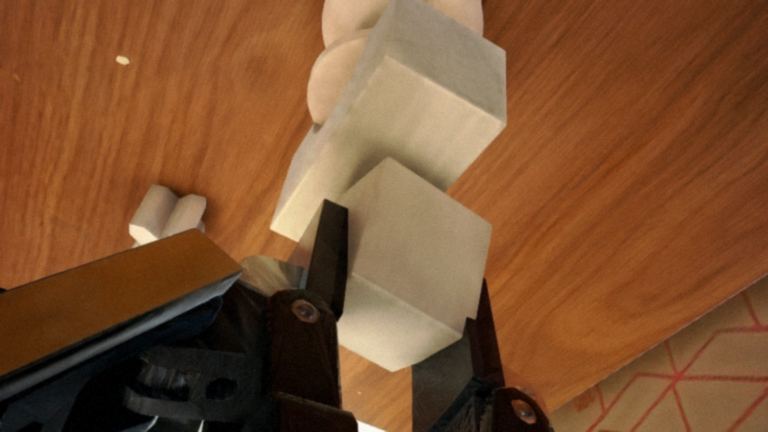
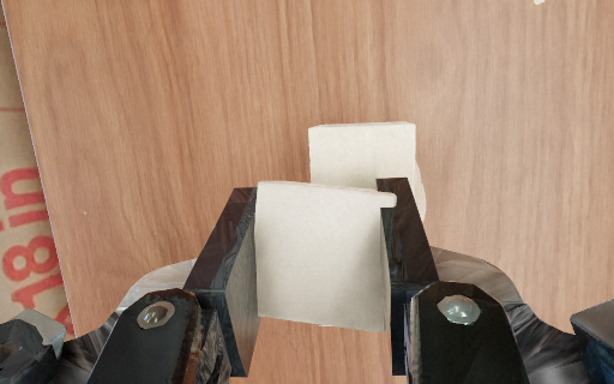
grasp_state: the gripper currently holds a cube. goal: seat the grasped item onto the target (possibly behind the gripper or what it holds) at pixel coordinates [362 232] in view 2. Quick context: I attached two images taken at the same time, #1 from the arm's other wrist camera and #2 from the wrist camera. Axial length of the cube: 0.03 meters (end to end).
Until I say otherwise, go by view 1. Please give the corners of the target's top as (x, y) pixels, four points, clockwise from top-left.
[383, 54], [508, 125], [368, 277], [267, 229]
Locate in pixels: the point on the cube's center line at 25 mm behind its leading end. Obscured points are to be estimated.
[377, 309]
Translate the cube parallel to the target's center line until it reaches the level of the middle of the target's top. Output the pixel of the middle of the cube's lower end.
[407, 201]
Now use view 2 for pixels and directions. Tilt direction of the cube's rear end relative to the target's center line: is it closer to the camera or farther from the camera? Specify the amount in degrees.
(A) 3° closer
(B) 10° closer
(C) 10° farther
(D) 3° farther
B
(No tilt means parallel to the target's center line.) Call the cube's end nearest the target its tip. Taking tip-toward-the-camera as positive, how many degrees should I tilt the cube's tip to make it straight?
10 degrees
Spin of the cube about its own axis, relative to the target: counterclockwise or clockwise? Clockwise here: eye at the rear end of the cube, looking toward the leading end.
Clockwise
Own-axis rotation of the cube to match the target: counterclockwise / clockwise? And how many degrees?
Counterclockwise, 7°
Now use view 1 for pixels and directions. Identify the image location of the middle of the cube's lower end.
[405, 215]
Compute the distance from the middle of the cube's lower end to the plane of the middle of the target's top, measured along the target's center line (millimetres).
5 mm
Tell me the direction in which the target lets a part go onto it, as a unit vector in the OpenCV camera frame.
[0.14, -0.70, 0.70]
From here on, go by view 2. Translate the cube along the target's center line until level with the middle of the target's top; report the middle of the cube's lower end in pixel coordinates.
[331, 231]
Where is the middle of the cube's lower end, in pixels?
[330, 235]
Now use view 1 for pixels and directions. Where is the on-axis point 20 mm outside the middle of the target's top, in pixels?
[361, 247]
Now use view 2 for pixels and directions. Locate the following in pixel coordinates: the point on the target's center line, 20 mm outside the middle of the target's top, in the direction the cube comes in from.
[362, 257]
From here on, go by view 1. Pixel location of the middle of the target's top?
[375, 183]
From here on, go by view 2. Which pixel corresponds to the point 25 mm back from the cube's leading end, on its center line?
[323, 251]
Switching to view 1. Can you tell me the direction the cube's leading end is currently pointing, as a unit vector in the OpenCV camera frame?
[0.25, -0.78, 0.58]
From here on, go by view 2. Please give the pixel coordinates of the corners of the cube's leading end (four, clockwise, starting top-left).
[284, 180], [387, 190], [377, 292], [275, 279]
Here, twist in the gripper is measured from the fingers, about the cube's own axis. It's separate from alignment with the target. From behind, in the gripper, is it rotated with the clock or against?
with
